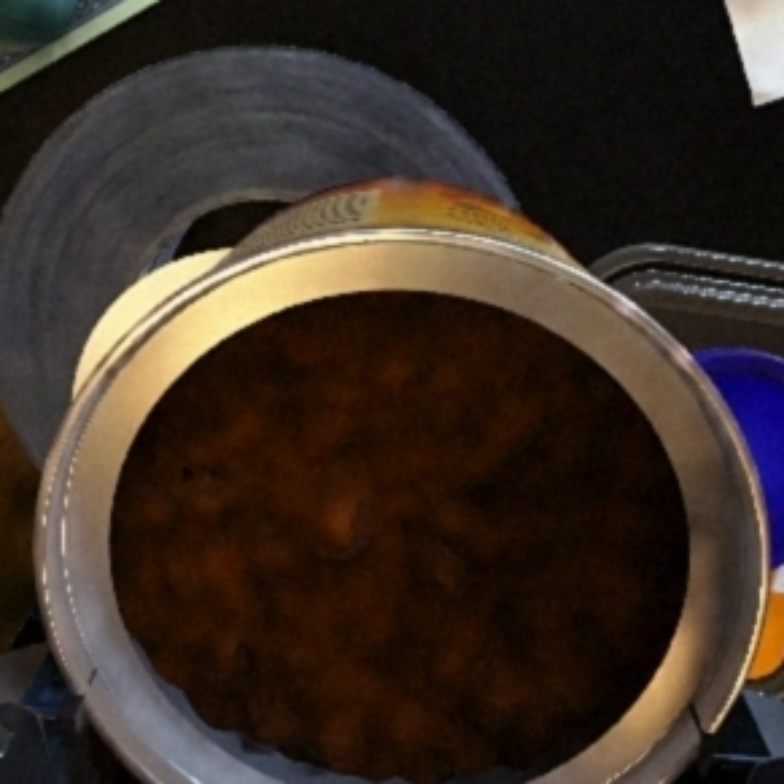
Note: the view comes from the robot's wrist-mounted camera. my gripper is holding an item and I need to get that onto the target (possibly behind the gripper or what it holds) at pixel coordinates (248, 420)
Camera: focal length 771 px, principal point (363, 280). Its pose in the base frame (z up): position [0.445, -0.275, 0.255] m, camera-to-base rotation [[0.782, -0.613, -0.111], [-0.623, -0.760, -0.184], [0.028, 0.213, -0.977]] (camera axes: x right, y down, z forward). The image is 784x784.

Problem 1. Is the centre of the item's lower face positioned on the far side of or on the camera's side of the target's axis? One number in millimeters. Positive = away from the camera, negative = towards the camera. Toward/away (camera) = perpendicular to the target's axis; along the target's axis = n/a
-10.1
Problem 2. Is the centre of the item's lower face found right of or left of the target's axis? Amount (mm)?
Right, 29.0 mm
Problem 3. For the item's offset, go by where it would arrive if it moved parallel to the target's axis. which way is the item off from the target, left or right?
right
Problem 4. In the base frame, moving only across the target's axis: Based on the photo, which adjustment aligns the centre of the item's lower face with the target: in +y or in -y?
+y
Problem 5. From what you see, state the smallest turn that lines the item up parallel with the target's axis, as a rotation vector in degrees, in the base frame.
[2, 4, 0]
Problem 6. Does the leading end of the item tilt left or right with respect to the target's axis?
Right
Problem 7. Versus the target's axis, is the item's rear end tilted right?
No
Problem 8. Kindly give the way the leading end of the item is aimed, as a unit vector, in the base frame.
[0.07, -0.03, -1.00]
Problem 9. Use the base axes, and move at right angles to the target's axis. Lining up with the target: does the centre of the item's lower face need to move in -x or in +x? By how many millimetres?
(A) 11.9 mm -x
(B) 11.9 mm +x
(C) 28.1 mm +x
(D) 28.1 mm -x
D
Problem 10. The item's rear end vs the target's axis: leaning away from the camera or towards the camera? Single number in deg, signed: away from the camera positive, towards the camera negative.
1
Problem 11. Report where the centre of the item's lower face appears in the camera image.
(396, 395)
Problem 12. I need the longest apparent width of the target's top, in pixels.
353 px
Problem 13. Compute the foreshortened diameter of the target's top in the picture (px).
328 px
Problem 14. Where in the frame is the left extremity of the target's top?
(70, 409)
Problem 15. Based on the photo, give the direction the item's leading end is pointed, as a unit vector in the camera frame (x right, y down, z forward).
[0.05, -0.23, 0.97]
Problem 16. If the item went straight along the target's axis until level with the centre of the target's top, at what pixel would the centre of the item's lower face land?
(394, 383)
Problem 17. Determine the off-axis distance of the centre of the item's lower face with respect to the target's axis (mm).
30.7 mm
